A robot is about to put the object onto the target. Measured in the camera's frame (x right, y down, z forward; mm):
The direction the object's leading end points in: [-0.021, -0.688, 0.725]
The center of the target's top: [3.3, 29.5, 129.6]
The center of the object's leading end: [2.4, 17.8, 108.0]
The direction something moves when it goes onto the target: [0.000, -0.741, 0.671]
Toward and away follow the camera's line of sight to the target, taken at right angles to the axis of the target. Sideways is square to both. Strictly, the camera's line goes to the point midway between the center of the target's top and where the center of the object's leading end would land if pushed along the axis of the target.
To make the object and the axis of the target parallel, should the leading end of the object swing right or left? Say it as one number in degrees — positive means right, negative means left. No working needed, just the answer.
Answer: 1.3

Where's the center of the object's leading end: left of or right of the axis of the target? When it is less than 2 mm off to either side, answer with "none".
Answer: none

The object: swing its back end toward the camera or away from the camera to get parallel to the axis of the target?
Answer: Away

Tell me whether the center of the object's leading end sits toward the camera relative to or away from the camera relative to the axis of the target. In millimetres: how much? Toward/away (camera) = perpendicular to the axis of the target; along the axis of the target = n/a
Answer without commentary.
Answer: Toward, 23.9 mm
